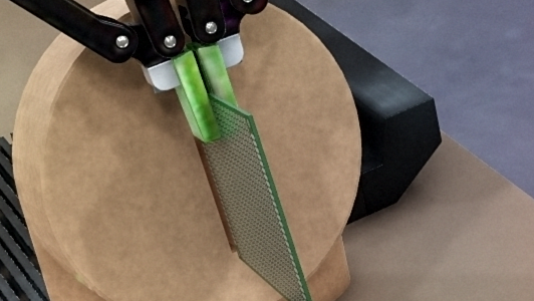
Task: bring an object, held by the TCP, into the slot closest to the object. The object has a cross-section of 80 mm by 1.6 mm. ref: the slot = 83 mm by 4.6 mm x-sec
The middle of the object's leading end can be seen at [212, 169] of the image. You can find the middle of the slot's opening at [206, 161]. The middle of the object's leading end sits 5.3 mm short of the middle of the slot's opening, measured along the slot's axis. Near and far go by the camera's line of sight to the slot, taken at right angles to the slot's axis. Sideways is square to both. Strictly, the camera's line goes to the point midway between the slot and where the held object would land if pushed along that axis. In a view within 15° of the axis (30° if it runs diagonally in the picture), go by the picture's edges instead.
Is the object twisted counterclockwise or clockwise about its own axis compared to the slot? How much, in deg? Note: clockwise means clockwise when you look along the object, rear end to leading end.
clockwise, 1°
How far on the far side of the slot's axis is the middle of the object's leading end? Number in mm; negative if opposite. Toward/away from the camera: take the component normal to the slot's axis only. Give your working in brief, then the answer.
Leading end at [212, 169], slot at [206, 161]
Gap along the axis ≈ 5.3 mm
Pushed straight in, it lands at [207, 167]
Its miss has a component of 3.1 px away from the camera
Scale that way ≈ 2.23 px/mm
Offset = 3.1 / 2.23 = 1.4 mm
Answer: 1.4
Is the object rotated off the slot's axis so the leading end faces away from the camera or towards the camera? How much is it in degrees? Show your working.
If it were straight, the object would be seen about 21° from end-on
It's seen about 15° from end-on
Its rear end leans 21 - 15 = 6° towards the camera, so its leading end points away from the camera
Answer: away, 6°
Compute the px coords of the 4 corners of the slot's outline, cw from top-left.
[170, 70], [180, 66], [241, 249], [232, 253]
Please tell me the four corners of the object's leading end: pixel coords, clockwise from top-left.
[180, 79], [184, 78], [242, 256], [239, 258]
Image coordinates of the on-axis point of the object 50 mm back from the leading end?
[239, 189]
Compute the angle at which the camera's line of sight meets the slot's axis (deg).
21°
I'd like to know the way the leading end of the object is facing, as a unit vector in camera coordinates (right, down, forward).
[-0.25, -0.14, 0.96]
